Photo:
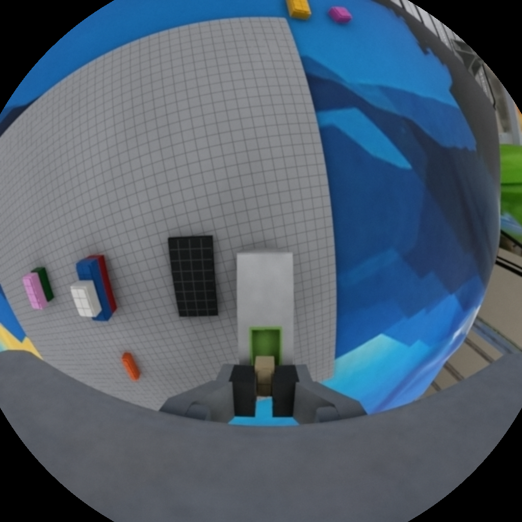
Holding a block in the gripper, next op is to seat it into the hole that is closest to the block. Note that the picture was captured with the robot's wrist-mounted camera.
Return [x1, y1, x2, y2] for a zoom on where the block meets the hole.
[190, 290, 320, 420]
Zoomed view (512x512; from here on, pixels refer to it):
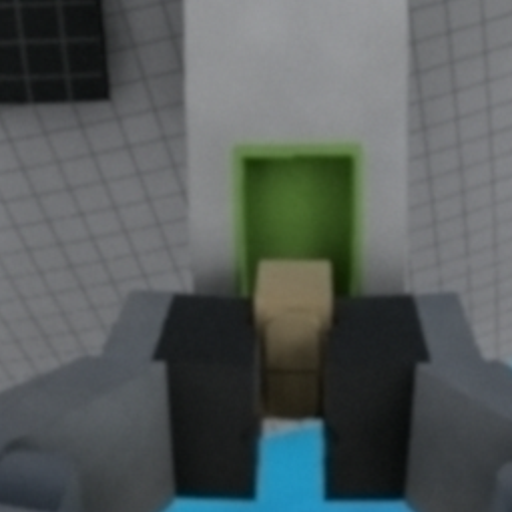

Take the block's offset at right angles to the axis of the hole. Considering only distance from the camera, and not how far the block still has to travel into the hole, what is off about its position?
It is too far from the camera

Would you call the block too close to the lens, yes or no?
No

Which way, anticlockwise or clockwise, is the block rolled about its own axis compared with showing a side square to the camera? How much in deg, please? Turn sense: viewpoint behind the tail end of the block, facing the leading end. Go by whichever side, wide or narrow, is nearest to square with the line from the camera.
1° anticlockwise

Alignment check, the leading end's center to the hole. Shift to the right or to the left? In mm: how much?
0.5 mm right

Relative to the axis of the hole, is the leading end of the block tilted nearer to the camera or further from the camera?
Nearer

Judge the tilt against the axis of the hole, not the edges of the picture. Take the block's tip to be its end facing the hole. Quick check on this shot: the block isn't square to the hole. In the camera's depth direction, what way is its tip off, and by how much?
Toward the camera, 5°

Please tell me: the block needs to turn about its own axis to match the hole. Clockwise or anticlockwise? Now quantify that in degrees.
1° anticlockwise

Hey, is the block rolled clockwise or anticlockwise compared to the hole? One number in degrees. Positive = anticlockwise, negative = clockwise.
-1

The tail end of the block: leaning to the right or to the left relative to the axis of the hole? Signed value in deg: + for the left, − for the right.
+1

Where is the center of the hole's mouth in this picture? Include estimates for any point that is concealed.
(298, 240)

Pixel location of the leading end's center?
(294, 321)

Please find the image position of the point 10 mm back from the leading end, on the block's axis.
(292, 363)

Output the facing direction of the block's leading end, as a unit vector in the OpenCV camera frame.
[0.04, 0.05, 1.00]

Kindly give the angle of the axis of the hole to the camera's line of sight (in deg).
18

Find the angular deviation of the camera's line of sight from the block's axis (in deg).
28

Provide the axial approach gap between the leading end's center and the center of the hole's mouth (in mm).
7.4

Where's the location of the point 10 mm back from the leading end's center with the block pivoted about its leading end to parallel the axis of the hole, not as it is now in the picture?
(294, 357)

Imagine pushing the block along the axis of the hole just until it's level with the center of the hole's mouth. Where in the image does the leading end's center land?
(294, 298)
